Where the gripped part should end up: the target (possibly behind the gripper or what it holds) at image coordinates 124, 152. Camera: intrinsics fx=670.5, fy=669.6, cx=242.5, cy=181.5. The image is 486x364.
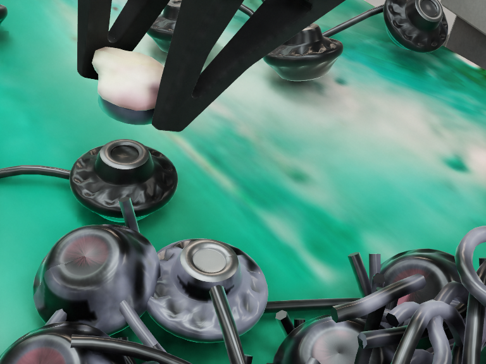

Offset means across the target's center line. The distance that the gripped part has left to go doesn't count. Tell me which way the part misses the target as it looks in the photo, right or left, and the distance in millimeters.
Right, 2.9 millimeters
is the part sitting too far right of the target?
yes
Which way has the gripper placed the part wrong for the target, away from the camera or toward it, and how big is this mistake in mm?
Away from the camera, 2.8 mm.
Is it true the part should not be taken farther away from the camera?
Yes
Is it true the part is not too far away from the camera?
No
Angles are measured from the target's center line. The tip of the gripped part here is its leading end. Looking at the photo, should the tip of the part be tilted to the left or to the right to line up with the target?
To the right.
